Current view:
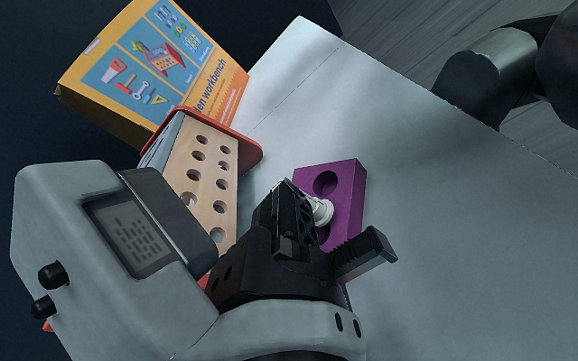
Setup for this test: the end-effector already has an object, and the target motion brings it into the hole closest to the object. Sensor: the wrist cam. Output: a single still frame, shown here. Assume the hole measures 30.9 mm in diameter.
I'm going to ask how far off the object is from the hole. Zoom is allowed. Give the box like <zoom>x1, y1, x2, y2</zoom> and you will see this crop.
<zoom>260, 160, 370, 270</zoom>
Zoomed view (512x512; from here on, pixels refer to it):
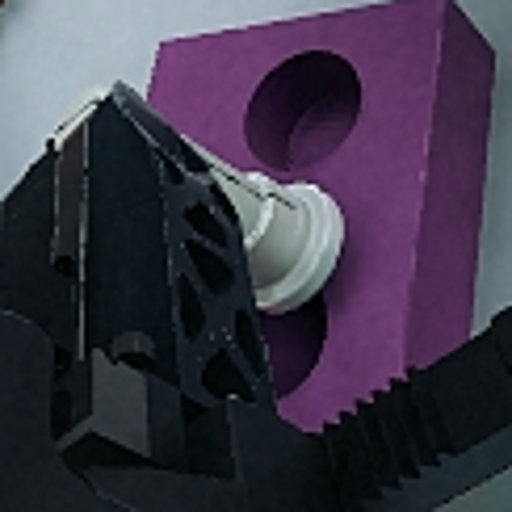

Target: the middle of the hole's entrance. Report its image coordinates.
(261, 327)

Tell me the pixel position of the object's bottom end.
(296, 253)

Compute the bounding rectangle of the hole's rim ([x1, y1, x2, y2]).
[201, 256, 327, 404]

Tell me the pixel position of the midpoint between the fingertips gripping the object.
(96, 119)

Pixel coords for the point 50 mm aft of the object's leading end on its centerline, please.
(110, 139)

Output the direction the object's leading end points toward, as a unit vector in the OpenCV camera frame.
[0.76, 0.50, 0.41]

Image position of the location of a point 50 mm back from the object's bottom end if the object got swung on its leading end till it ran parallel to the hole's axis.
(145, 161)

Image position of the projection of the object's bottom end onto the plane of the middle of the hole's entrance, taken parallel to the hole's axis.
(303, 257)

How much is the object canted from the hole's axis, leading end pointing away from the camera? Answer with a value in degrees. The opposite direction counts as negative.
-16

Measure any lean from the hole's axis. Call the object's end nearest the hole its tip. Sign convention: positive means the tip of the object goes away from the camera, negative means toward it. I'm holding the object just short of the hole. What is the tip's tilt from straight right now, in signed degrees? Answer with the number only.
-16

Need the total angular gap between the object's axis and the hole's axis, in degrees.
16°

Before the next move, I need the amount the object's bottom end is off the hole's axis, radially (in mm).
17.1 mm
